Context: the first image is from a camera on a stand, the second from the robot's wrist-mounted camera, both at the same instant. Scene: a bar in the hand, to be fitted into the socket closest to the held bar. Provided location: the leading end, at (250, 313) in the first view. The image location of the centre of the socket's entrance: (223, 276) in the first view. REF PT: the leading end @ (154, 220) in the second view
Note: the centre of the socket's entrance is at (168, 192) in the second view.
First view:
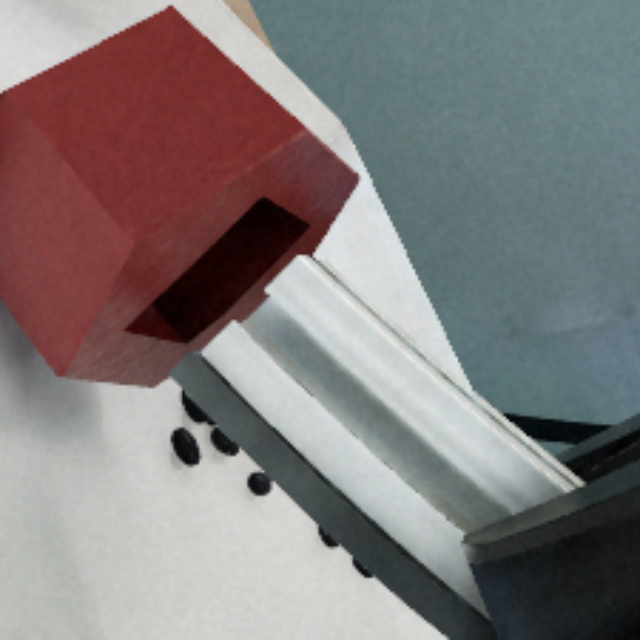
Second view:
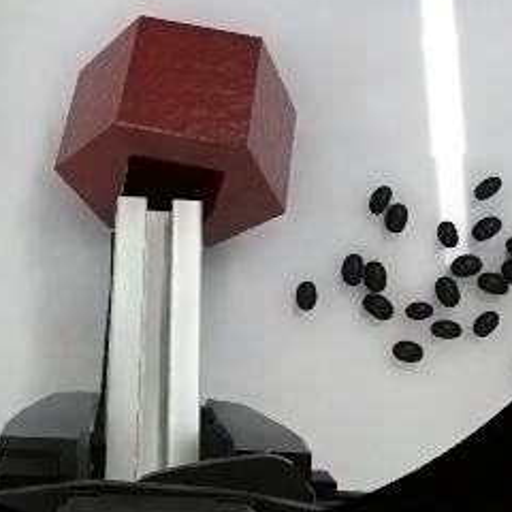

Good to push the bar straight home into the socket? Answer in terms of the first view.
No. Swing the bar's tail end 8° towards the camera, pivoting on its leading end. Move the bar 2.2 mm away from the camera. Then push it straight in.

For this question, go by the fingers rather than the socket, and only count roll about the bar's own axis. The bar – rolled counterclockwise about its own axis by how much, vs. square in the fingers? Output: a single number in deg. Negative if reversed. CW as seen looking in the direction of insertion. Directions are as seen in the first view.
-2

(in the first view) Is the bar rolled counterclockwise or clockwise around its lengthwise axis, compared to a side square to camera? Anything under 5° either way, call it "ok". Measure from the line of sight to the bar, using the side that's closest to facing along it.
counterclockwise
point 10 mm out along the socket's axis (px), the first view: (266, 321)
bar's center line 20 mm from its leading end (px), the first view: (347, 406)
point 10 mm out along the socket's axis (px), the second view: (162, 227)
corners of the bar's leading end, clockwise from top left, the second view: (113, 192), (202, 197), (190, 244), (111, 240)
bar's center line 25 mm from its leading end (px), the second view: (151, 315)
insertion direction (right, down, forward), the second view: [0.18, -0.88, 0.43]
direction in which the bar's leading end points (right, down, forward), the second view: [0.04, -0.90, 0.42]
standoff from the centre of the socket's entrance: 8.2 mm
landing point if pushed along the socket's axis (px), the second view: (159, 192)
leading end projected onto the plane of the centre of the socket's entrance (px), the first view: (215, 276)
